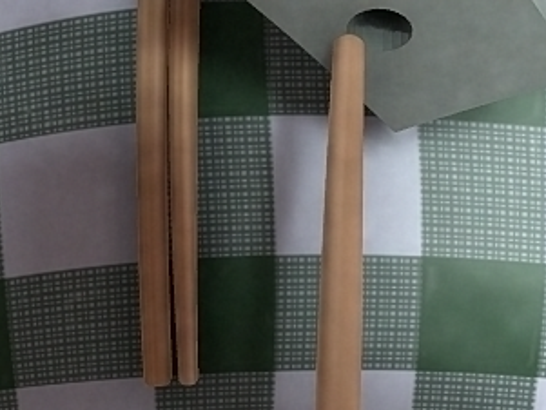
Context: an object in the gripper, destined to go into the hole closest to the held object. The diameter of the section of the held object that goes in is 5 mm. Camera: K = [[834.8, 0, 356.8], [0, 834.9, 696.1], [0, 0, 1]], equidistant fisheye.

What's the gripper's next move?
Swing the object's tail end 9° to the near side, pivoting on its leading end. Shift the object 4.3 mm right. Then push it straight in.
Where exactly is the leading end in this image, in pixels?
(348, 39)
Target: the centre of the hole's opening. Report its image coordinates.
(379, 30)
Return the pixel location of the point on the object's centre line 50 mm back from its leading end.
(339, 351)
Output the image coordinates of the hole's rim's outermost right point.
(412, 32)
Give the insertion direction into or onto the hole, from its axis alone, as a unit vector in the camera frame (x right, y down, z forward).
[0.02, -1.00, 0.00]
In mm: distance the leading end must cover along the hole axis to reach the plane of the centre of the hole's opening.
2.3 mm
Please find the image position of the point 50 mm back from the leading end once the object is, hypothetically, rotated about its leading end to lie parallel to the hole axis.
(337, 330)
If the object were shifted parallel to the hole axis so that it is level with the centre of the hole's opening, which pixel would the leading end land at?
(349, 29)
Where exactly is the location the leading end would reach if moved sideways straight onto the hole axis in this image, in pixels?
(379, 40)
